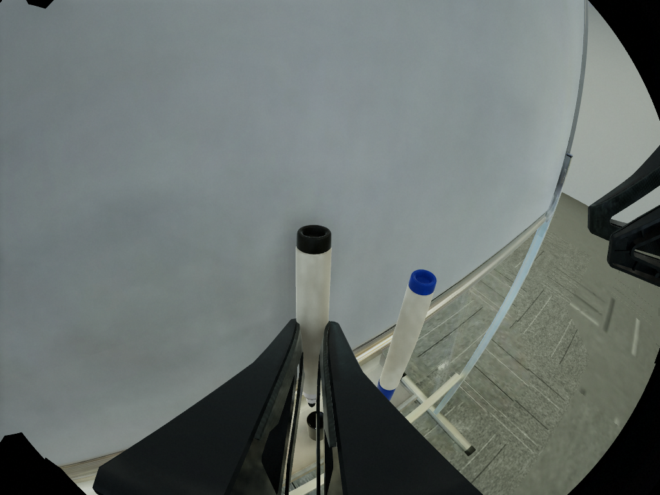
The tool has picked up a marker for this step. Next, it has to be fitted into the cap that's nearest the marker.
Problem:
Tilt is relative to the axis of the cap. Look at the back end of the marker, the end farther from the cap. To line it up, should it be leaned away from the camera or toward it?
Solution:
Toward it

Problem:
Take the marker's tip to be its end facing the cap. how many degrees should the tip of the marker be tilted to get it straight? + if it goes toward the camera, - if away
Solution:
-6°

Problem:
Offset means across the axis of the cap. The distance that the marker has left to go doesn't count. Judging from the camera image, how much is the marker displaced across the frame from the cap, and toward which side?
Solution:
2.7 mm toward the left

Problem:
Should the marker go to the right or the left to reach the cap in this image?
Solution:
The right

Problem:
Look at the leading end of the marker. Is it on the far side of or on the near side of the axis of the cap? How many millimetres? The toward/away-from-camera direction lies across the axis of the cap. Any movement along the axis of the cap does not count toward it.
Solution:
6.7 mm to the far side

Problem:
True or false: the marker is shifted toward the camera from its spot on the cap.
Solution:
False
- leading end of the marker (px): (311, 406)
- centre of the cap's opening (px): (317, 419)
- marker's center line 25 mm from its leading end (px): (311, 379)
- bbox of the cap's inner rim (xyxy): [308, 411, 326, 427]
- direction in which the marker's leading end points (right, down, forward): [-0.05, 0.88, 0.48]
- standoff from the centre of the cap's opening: 2.6 mm
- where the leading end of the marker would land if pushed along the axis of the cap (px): (311, 408)
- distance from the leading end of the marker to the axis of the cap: 7.2 mm
